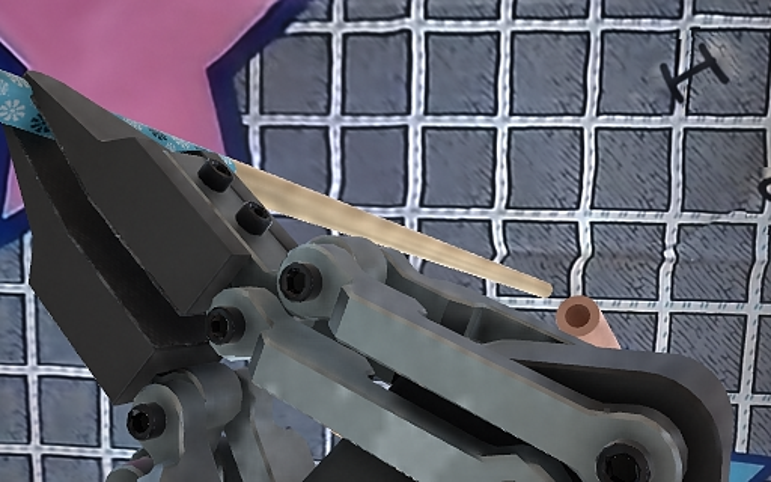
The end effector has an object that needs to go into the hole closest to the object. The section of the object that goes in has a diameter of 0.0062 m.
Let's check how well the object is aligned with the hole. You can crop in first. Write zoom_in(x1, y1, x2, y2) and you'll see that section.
zoom_in(470, 200, 630, 360)
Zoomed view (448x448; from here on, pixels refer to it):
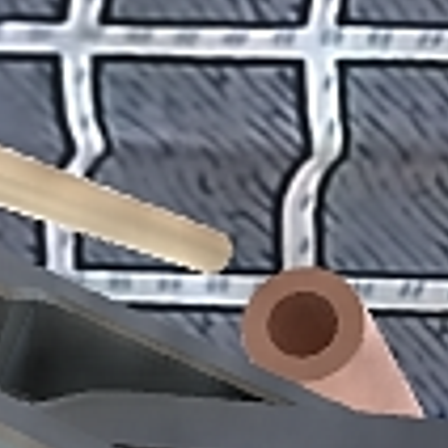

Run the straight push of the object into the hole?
Not yet. Swing the object's back end 14° to the right and 10° toward the top of the picture, pivoting on its leading end. Move the object 7.1 mm to the right and 4.4 mm toward the bottom of the picture. Then push it straight in.

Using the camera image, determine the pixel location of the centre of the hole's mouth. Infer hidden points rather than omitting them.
(302, 324)

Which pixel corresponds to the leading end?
(215, 253)

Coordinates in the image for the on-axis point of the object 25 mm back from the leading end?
(124, 220)

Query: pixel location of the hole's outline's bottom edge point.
(306, 357)

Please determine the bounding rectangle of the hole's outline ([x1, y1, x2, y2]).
[267, 291, 337, 357]

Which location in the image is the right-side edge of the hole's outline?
(338, 318)

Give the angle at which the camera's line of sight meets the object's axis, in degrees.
28°

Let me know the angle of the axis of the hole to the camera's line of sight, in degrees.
23°

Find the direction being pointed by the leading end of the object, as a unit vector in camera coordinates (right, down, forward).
[0.60, 0.21, 0.77]

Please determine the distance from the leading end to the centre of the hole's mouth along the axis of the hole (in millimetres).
18.6 mm

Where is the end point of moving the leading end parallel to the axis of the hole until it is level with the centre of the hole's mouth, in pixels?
(248, 302)
